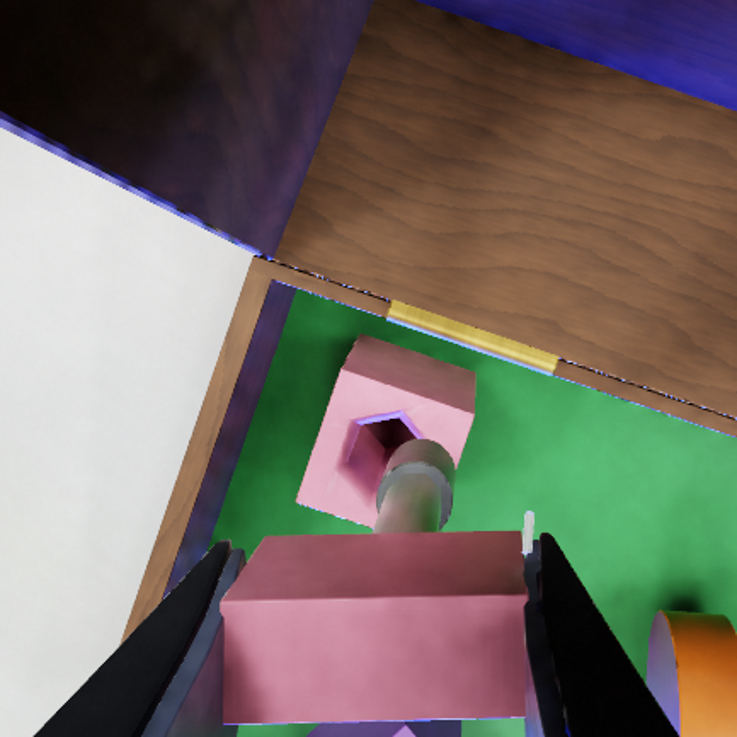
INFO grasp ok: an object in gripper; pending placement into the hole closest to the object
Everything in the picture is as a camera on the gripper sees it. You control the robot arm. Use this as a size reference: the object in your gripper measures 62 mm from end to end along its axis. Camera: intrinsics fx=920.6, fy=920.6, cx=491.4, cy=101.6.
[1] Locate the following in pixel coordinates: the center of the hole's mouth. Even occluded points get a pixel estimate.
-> (385, 458)
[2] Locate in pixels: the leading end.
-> (421, 474)
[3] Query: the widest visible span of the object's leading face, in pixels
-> 73
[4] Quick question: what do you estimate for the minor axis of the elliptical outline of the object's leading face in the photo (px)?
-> 69
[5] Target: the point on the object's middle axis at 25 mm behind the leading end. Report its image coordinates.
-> (407, 527)
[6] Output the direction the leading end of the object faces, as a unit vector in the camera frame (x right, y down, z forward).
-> [0.00, 0.11, 0.99]
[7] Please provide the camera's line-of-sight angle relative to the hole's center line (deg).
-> 22.2
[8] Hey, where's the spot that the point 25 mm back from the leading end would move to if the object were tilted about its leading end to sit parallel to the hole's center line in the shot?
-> (408, 549)
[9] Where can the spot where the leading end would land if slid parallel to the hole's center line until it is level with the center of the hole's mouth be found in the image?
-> (428, 433)
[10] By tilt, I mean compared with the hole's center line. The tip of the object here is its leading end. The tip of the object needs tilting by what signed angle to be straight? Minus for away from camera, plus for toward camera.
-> +6.7°
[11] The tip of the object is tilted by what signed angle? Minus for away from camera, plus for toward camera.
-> -6.7°
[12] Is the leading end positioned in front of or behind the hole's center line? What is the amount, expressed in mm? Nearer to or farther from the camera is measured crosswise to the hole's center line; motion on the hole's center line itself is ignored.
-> 6.3 mm in front
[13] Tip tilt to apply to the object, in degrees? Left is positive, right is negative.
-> +1.7°
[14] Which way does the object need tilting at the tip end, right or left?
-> Left
